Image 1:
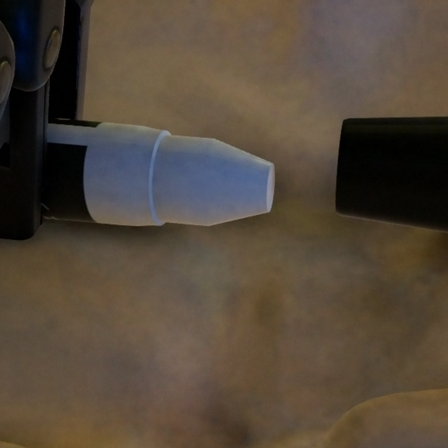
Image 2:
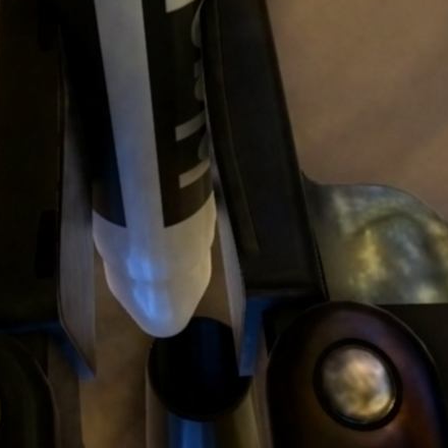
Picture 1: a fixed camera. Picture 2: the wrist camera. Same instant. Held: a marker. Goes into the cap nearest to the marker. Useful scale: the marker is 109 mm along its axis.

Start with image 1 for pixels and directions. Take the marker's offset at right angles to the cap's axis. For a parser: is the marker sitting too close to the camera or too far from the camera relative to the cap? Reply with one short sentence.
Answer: It is too close to the camera.

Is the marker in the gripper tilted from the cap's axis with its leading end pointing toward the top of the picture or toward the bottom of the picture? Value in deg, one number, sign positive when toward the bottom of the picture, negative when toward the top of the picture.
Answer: 1

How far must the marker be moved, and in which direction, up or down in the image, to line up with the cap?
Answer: 4.2 mm up

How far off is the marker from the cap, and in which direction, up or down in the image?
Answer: 4.2 mm down

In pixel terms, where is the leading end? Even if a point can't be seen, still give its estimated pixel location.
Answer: (270, 187)

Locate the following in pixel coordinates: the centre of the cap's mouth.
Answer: (340, 167)

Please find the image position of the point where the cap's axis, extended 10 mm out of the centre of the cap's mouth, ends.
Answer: (280, 162)

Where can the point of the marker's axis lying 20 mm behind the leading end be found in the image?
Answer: (152, 177)

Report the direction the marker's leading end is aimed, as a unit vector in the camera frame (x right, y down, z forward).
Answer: [0.99, 0.10, -0.10]

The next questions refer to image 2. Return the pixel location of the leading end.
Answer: (162, 310)

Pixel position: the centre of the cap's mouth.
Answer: (199, 364)

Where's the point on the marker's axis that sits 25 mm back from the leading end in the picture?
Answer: (149, 192)

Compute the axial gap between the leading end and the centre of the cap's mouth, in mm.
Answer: 11.0

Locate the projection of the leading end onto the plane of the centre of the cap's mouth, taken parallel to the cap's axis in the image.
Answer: (168, 355)

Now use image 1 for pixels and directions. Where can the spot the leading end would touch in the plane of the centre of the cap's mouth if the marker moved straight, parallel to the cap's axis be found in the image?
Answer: (337, 192)

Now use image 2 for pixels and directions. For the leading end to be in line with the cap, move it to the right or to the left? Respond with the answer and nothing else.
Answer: right
